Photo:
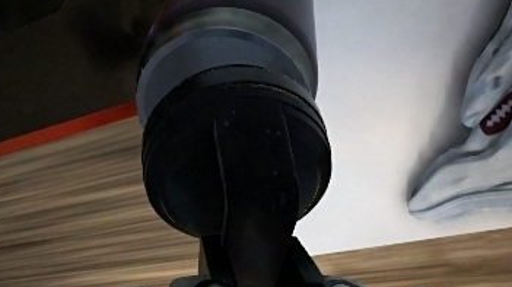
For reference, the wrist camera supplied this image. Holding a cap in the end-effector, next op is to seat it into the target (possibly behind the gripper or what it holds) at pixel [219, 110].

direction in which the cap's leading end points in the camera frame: [-0.01, -0.73, 0.68]
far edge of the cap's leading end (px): [218, 187]
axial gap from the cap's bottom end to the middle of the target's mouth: 8 mm
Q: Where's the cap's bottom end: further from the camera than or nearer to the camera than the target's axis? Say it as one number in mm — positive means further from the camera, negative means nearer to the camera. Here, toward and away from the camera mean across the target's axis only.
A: 6
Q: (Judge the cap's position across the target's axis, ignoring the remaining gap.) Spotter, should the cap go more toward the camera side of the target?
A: Yes
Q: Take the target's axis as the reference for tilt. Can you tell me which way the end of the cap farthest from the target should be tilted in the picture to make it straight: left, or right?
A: Left
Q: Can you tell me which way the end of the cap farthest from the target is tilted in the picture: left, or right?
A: Right
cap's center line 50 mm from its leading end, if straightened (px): [216, 213]
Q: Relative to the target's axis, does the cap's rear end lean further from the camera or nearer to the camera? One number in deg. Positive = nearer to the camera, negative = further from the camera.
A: -1
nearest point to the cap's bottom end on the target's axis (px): [217, 120]
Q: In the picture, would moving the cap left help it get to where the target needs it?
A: Yes
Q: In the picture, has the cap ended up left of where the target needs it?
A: No
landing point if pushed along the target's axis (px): [230, 123]
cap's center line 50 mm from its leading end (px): [242, 218]
